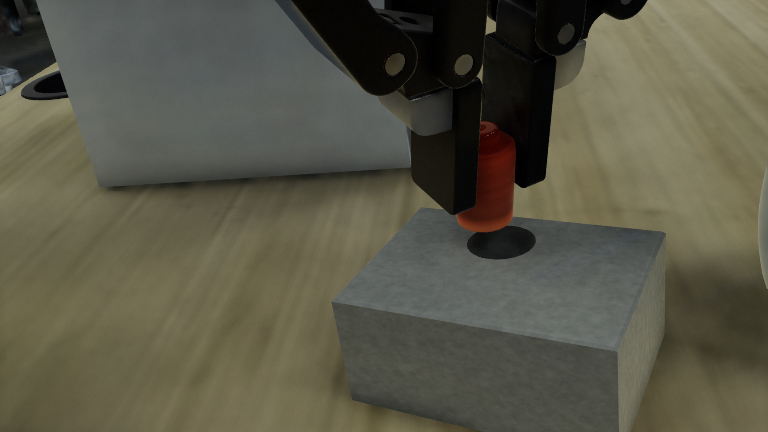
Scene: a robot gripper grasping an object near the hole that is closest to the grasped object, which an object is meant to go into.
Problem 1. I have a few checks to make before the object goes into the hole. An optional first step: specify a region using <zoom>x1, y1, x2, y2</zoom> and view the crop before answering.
<zoom>420, 100, 610, 290</zoom>
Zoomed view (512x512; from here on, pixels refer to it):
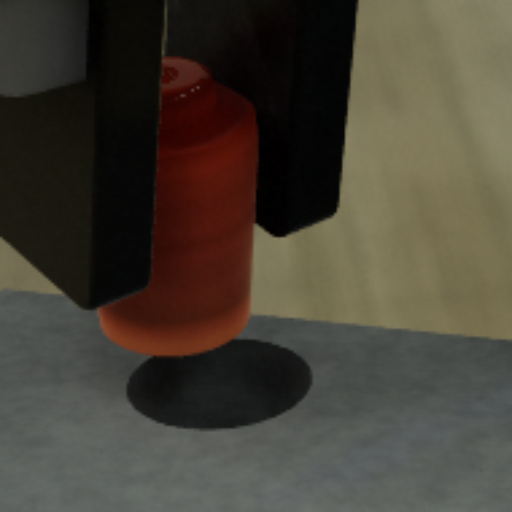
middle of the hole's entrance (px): (218, 382)
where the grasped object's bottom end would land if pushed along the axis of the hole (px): (179, 365)
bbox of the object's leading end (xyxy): [99, 280, 251, 359]
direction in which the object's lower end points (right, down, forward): [0.12, 0.85, 0.50]
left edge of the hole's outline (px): (126, 390)
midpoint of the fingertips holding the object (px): (153, 206)
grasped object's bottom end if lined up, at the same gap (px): (214, 335)
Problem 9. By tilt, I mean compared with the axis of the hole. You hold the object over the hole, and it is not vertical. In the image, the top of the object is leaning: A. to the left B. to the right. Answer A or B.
B
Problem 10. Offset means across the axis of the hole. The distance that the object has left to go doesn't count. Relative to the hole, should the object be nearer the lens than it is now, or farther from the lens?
Nearer
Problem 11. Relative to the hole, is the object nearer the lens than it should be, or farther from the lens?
Farther
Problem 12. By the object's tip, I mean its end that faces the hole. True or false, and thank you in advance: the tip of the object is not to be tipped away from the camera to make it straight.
True
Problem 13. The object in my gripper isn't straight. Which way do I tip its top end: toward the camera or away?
Away from the camera.
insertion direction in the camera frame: [0.15, 0.88, 0.45]
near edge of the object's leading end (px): (178, 358)
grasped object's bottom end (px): (175, 318)
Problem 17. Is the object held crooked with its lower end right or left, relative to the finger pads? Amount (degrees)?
1° right
